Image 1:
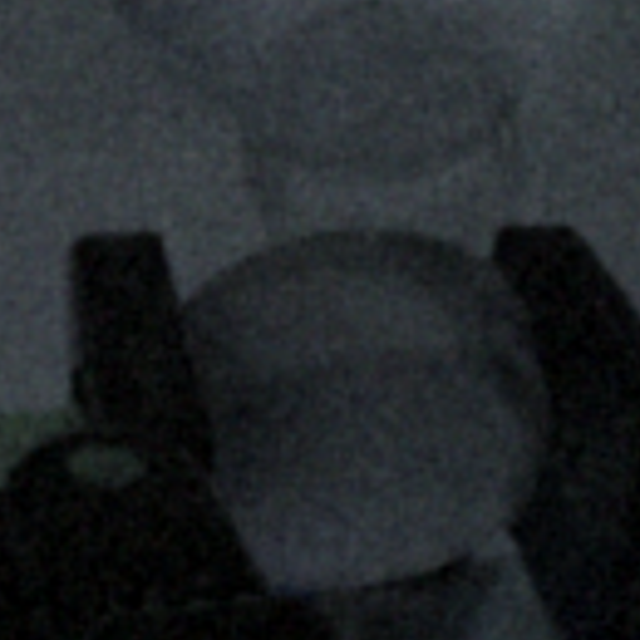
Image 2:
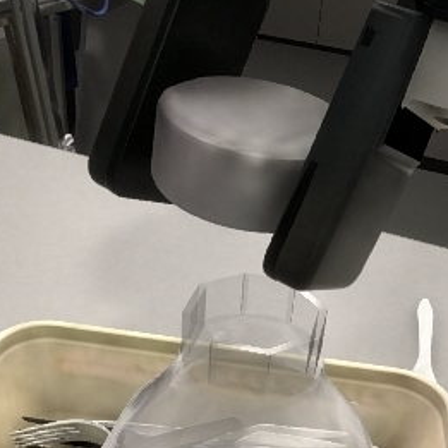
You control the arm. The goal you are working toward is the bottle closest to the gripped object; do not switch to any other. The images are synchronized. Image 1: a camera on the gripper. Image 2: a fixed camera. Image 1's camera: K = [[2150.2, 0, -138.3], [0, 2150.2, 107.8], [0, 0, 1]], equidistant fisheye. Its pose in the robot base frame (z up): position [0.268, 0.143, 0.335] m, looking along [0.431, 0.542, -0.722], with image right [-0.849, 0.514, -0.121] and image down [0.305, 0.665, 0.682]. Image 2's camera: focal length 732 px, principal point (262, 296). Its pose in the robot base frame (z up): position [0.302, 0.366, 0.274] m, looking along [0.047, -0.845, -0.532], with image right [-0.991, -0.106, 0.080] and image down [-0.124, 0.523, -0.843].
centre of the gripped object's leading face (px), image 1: (338, 356)
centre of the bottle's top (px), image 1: (384, 183)
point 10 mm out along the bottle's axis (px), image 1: (390, 272)
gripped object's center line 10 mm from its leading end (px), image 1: (357, 459)
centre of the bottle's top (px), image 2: (256, 310)
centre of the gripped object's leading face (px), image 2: (246, 185)
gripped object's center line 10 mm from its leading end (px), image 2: (257, 124)
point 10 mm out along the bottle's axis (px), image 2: (261, 257)
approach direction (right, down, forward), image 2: [-0.08, 0.84, 0.53]
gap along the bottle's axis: 20.4 mm
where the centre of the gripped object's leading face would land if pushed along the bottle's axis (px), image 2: (238, 296)
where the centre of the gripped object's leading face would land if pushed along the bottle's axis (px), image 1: (330, 169)

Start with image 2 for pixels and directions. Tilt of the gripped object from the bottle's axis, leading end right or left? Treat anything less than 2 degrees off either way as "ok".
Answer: left

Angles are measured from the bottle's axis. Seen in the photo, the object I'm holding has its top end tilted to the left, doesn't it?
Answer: No

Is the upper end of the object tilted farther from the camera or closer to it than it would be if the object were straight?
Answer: closer

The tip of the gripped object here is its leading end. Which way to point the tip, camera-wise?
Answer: Toward the camera.

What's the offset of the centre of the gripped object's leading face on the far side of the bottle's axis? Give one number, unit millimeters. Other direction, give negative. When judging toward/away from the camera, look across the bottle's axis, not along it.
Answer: 3.8
